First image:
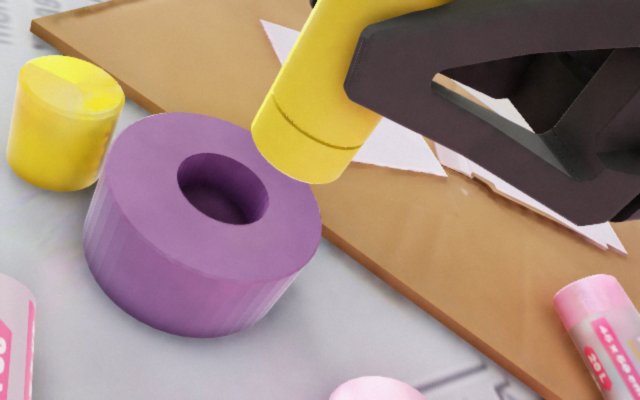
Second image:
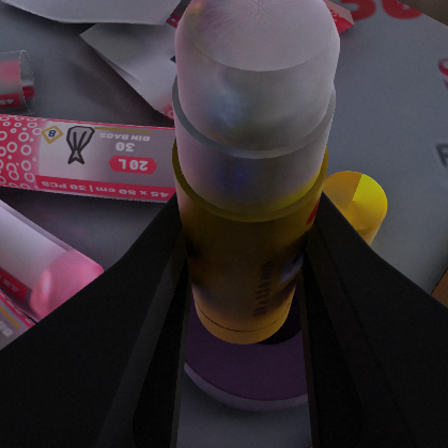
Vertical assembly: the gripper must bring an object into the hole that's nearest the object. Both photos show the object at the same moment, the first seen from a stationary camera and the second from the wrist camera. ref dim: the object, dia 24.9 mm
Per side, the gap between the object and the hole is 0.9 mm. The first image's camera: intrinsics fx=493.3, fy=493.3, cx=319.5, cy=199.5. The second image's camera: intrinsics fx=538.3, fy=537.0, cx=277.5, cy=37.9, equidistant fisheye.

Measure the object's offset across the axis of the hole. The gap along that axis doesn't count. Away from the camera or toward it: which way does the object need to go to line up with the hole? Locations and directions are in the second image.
away
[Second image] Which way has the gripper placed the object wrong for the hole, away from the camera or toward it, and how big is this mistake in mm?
Toward the camera, 8.6 mm.
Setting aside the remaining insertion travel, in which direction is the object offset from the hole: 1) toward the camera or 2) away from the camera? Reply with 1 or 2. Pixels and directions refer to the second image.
1
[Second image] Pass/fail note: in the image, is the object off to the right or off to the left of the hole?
Off to the left
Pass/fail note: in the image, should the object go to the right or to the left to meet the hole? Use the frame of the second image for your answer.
To the right
